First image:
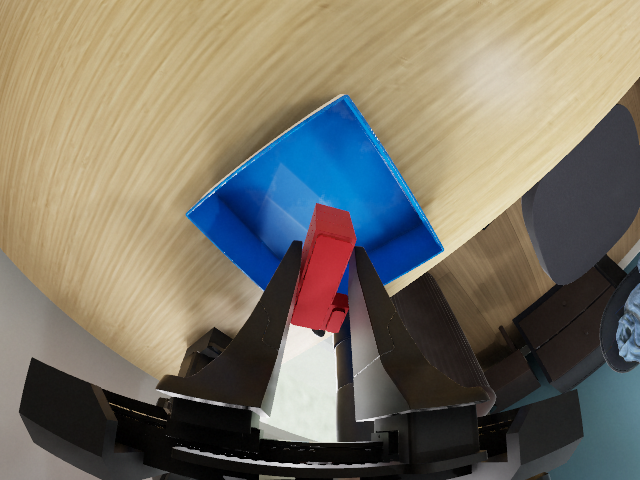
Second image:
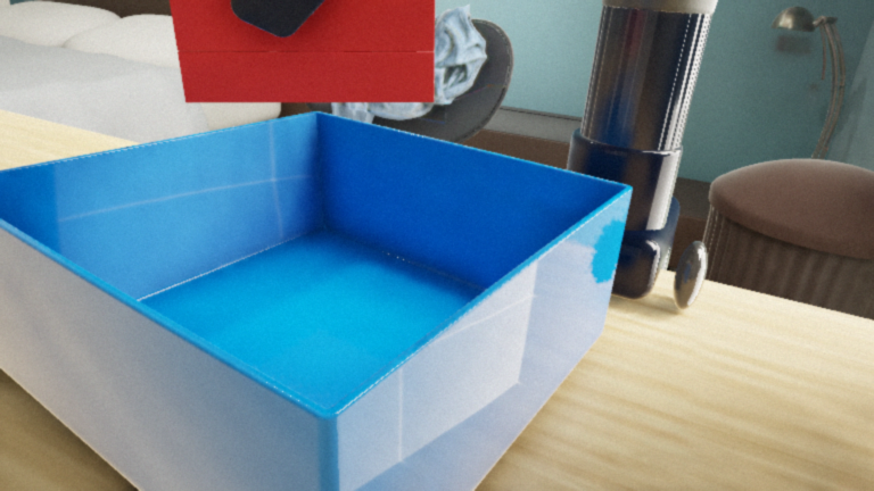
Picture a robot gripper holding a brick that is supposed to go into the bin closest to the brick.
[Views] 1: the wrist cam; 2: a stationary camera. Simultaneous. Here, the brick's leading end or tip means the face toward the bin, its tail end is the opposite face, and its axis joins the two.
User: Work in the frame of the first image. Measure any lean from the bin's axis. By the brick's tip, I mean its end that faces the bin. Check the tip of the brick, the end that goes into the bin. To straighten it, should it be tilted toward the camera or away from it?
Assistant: Toward the camera

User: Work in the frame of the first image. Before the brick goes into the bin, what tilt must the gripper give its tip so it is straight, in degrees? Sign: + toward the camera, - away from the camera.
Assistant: +3°

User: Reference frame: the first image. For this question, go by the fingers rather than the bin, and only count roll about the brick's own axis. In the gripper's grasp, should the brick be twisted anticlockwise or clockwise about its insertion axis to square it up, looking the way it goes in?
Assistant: Anticlockwise
